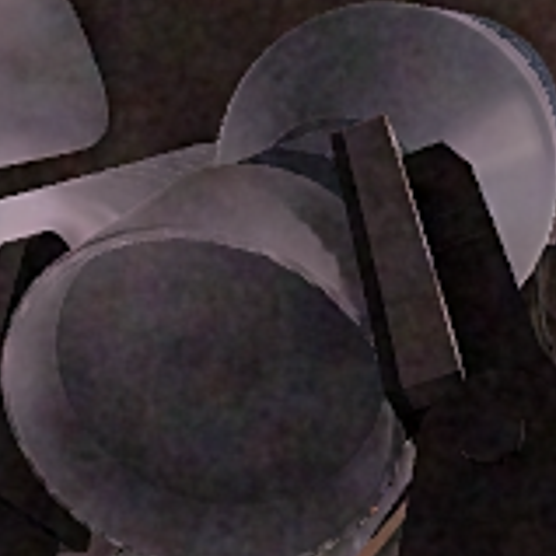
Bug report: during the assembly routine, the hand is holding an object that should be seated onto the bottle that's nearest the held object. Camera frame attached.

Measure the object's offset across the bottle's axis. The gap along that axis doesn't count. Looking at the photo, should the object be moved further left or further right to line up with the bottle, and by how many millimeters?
Further left, 2.5 mm
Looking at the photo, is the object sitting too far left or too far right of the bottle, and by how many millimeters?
Too far right, 2.5 mm
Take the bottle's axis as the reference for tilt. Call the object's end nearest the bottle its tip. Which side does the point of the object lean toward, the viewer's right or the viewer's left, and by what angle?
The viewer's left, 12°
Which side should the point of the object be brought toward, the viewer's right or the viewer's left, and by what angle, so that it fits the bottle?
The viewer's right, 12°
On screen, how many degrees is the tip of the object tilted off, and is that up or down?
5°, up
